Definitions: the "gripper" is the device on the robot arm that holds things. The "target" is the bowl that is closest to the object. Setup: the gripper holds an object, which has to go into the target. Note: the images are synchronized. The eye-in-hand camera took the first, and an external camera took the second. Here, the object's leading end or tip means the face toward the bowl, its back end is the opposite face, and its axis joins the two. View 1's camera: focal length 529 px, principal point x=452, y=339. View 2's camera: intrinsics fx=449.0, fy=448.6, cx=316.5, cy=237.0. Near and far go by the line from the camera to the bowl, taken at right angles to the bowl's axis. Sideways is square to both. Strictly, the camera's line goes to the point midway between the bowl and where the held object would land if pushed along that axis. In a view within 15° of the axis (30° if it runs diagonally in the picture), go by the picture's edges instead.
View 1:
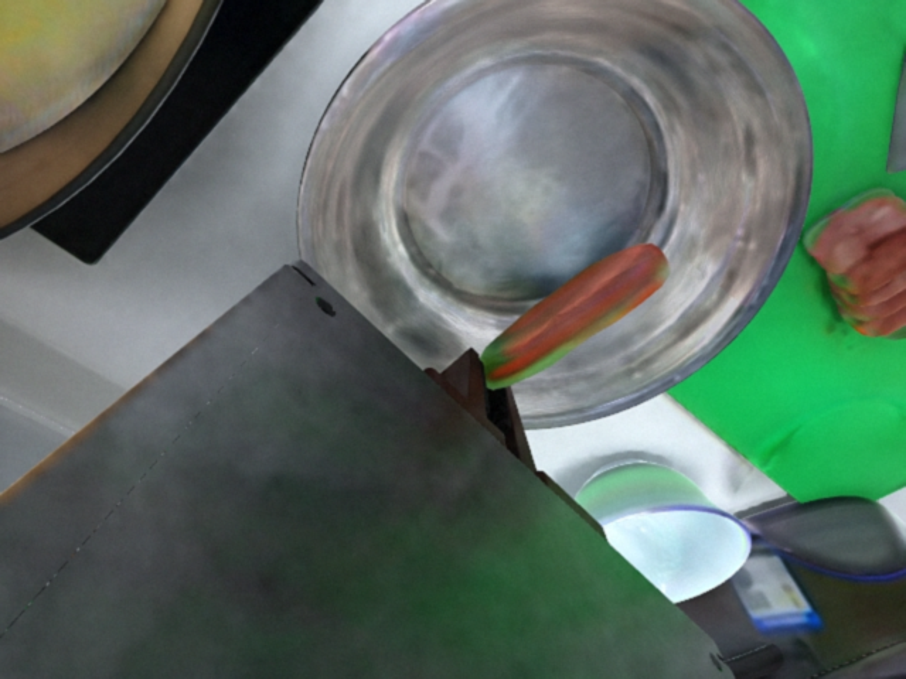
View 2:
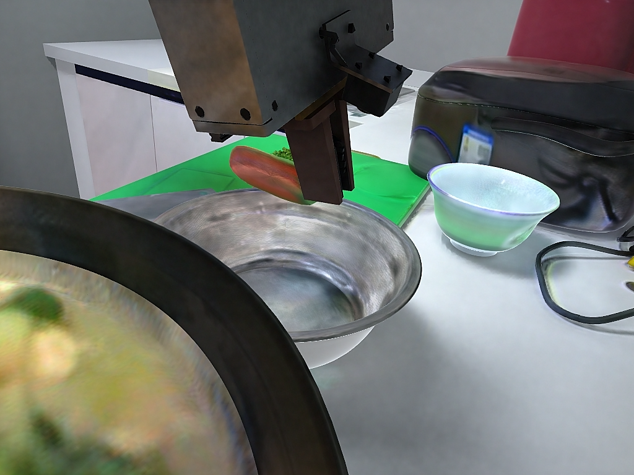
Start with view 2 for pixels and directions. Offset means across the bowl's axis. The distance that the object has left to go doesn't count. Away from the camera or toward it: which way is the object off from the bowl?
toward

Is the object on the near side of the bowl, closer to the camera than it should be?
Yes

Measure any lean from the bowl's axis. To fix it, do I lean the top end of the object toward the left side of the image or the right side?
Left side

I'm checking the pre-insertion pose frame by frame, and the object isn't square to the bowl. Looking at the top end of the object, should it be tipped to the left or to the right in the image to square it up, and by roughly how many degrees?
To the left, about 6°

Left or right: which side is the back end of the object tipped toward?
Right

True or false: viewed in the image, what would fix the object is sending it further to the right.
True

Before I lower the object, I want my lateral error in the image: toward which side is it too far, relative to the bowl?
The left.

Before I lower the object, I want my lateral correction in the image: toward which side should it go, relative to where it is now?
The right.
